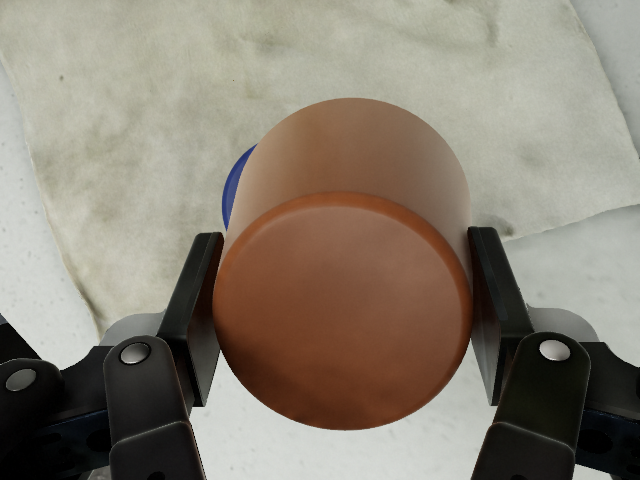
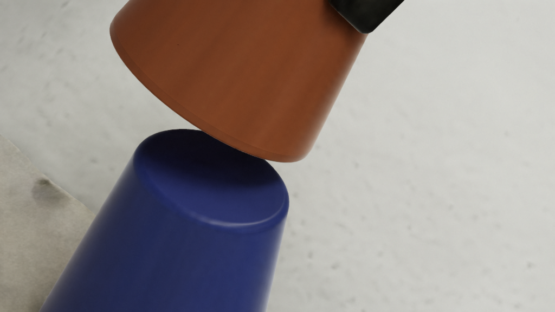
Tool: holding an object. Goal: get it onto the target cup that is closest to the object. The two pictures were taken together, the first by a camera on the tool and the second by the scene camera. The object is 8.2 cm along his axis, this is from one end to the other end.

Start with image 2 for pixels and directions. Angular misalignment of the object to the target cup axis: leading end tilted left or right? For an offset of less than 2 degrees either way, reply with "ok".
Left
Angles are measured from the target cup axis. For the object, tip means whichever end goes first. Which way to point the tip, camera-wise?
Away from the camera.
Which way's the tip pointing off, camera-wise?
Toward the camera.
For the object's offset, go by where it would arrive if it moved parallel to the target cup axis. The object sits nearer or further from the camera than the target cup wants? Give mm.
Further, 20 mm.
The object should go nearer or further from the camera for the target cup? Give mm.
Nearer, 20 mm.
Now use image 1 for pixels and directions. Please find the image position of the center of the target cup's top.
[291, 205]
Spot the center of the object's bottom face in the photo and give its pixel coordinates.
[351, 216]
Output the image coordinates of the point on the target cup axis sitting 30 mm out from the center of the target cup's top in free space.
[279, 200]
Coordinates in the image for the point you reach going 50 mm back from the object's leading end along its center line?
[345, 268]
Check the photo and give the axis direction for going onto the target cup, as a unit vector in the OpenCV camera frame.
[0.08, -0.01, 1.00]
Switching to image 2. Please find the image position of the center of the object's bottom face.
[209, 88]
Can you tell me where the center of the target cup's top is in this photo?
[213, 175]
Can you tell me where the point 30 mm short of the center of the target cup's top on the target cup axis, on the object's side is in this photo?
[242, 101]
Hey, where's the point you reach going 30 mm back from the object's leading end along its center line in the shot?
[259, 16]
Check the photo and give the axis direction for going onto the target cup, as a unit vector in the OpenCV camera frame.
[-0.32, 0.79, 0.52]
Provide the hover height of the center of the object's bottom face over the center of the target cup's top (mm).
18 mm
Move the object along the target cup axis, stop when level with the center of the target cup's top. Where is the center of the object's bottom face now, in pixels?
[193, 132]
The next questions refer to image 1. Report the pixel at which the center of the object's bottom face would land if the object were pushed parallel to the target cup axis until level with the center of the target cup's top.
[352, 217]
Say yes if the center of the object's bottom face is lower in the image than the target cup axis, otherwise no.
Yes
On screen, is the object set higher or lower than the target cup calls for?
lower
